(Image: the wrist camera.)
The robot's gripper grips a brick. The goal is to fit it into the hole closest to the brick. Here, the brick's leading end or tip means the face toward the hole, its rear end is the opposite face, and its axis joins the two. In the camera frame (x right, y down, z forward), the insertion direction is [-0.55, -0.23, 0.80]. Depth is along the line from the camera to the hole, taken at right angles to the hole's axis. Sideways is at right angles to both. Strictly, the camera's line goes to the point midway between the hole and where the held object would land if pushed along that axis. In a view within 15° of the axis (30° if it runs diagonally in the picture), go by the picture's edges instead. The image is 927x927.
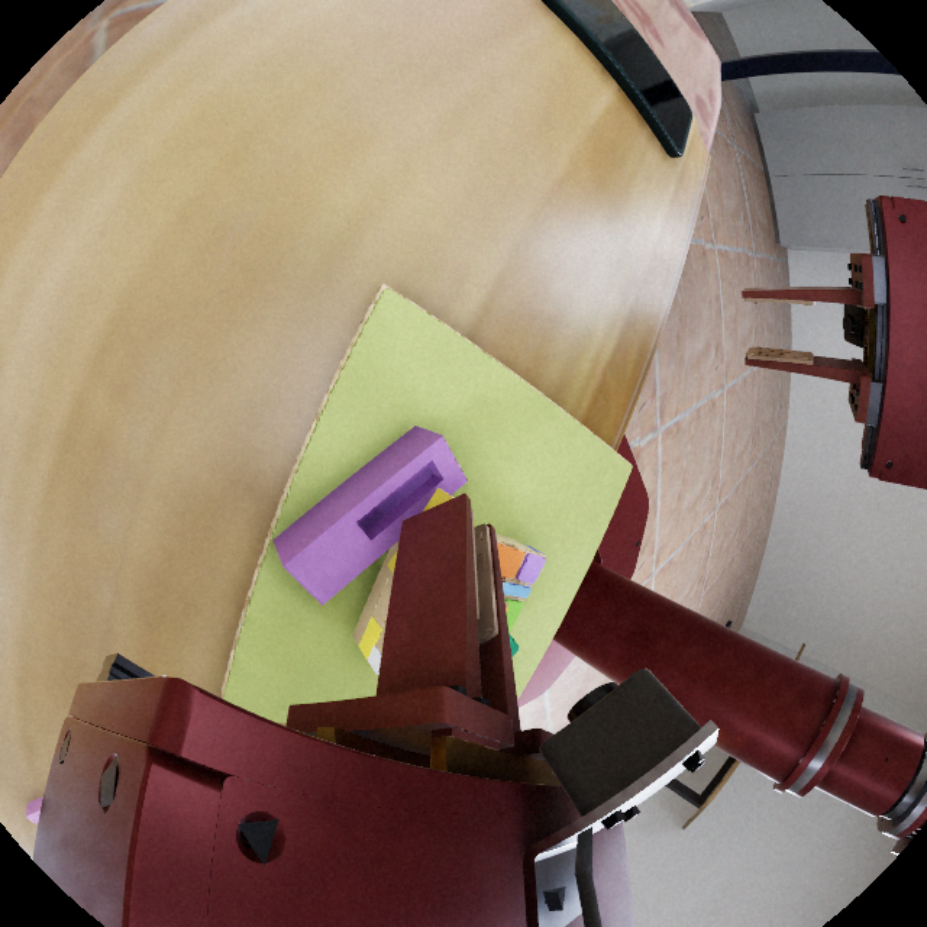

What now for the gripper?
Tilt the brick's rear end 4° toward the top of the picture, pivoting on its leading end. Turn it 22° clockwise, as seen from its rear end. Shift the brick 4.5 mm toward the top of the picture and 11.4 mm to the near side. Then slide it straight in.
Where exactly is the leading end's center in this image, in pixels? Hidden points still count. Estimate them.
(420, 531)
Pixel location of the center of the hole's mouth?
(401, 500)
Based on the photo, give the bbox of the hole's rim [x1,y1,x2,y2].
[356, 459, 443, 540]
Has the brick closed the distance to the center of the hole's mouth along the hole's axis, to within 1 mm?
no
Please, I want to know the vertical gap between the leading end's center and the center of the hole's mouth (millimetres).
3.6 mm
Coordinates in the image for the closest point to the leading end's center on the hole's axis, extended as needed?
(406, 503)
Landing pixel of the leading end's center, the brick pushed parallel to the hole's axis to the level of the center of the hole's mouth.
(415, 527)
